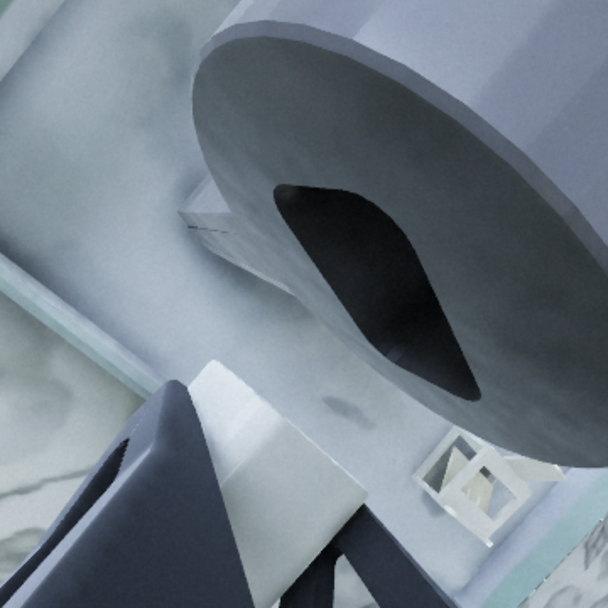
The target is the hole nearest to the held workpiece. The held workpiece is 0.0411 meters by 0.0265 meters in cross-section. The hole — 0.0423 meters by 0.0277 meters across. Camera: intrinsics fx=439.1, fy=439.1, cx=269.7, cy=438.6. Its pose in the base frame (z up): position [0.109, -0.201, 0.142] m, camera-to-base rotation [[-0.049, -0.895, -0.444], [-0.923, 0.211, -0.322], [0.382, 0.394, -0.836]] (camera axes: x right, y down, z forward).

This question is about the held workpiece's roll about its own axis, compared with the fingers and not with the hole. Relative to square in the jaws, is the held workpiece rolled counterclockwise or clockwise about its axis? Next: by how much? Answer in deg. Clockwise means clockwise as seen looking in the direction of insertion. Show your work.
Across its leading end, its midline runs from (229, 369) to (345, 471)
Square in the fingers, that would run from (223, 365) to (352, 477)
So it's rolled about 9° clockwise
So: clockwise, 9 degrees
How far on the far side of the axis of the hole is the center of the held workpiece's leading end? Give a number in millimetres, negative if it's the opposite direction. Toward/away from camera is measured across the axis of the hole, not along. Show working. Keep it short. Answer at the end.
Leading end at (295, 427), hole at (381, 304)
Gap along the axis ≈ 22.6 mm
Pushed straight in, it lands at (369, 344)
Its miss has a component of 37.5 px away from the camera
Scale that way ≈ 1.66 px/mm
Offset = 37.5 / 1.66 = 22.6 mm
So: 22.6
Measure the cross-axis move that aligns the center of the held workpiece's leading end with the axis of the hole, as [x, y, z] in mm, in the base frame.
[11.3, 9.9, 17.1]
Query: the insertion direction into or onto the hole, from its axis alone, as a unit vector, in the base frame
[0.66, -0.75, 0.00]
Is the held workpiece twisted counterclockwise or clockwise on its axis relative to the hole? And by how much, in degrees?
counterclockwise, 3 degrees
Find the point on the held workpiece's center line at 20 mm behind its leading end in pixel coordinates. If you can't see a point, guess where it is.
(232, 500)
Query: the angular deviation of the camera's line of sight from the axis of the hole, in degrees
71 degrees
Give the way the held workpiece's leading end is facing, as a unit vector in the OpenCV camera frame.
[0.65, -0.76, -0.04]
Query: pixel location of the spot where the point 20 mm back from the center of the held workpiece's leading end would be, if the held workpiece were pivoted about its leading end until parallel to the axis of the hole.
(231, 499)
